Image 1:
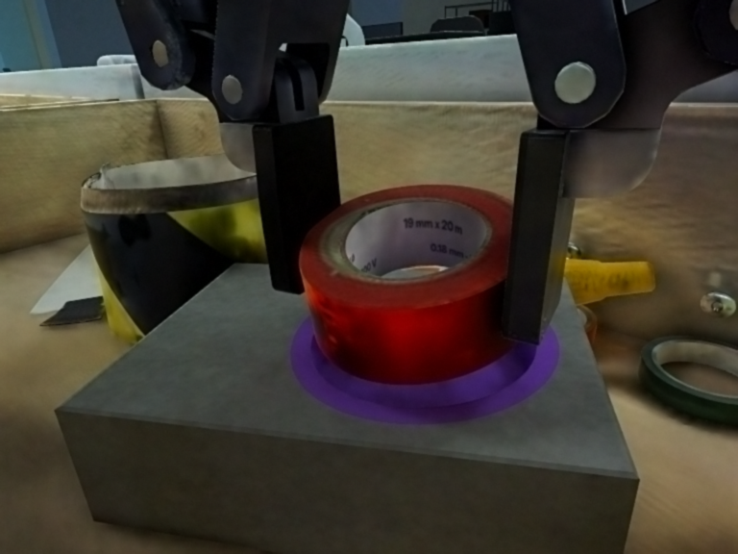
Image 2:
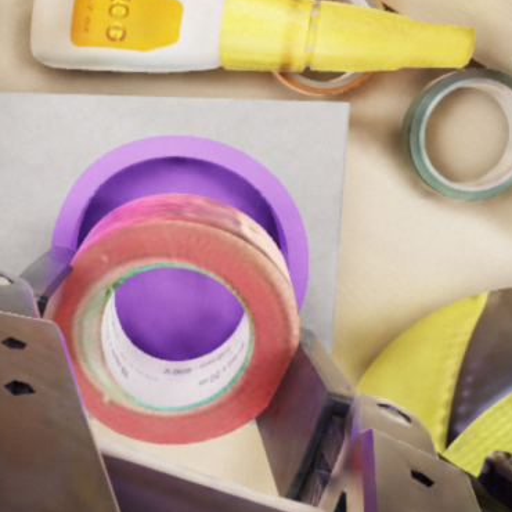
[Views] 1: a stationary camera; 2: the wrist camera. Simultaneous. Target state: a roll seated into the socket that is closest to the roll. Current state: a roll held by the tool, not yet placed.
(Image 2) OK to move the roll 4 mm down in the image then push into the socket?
No. That move goes the wrong way. Swing the roll's back end 4° right and 11° up in the image, pivoting on its leading end. Shift the roll 4 mm up in the image. Then push it straight in.
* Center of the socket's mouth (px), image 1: [418, 335]
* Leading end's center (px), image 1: [419, 303]
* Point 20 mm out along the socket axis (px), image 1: [418, 259]
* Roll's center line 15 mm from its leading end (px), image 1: [413, 247]
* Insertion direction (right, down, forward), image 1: [0.04, 0.92, 0.39]
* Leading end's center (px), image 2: [177, 301]
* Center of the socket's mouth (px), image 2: [175, 271]
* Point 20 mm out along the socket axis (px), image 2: [175, 294]
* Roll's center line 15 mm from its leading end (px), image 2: [172, 335]
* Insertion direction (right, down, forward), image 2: [0.02, -0.14, 0.99]
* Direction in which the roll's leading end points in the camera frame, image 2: [0.08, -0.32, 0.94]
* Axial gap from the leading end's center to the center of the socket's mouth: 11 mm
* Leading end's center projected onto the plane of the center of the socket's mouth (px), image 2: [177, 288]
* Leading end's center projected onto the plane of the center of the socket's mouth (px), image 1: [419, 344]

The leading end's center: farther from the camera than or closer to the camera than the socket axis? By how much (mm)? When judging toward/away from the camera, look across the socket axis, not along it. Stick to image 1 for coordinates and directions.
Closer, 4 mm

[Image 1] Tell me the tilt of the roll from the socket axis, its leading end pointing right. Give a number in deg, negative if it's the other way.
5
